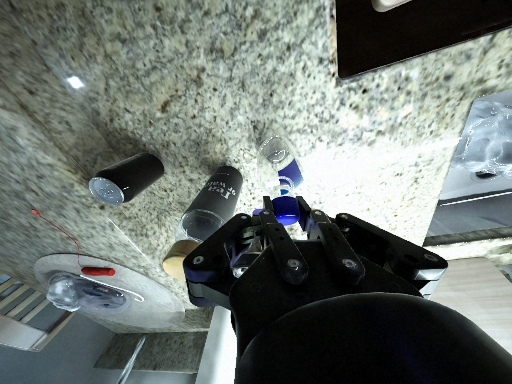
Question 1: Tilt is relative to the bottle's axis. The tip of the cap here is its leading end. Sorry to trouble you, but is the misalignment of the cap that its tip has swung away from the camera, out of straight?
No
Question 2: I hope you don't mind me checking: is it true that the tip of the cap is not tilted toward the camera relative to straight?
No
